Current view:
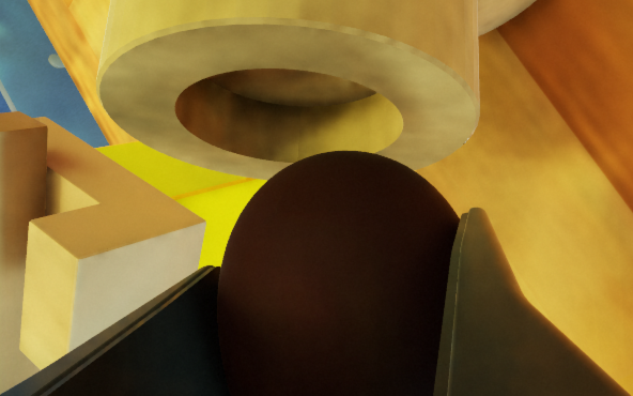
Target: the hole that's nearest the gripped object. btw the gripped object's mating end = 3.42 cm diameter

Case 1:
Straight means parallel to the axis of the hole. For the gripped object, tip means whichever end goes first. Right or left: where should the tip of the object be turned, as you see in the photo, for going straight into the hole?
right
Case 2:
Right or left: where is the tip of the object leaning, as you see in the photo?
left
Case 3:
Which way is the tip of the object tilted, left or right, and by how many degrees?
Left, 11.6 degrees
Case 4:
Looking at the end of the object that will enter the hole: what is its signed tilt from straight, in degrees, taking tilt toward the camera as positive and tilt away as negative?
12.4°
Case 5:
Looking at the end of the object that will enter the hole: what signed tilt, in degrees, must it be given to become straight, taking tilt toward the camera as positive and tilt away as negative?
-12.4°
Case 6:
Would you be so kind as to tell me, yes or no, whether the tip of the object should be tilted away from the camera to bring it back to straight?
Yes
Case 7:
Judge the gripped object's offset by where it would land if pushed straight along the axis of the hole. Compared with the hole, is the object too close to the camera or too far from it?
Too close
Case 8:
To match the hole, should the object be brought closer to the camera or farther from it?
Farther
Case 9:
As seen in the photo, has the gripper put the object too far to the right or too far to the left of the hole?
It has put it too far to the right.
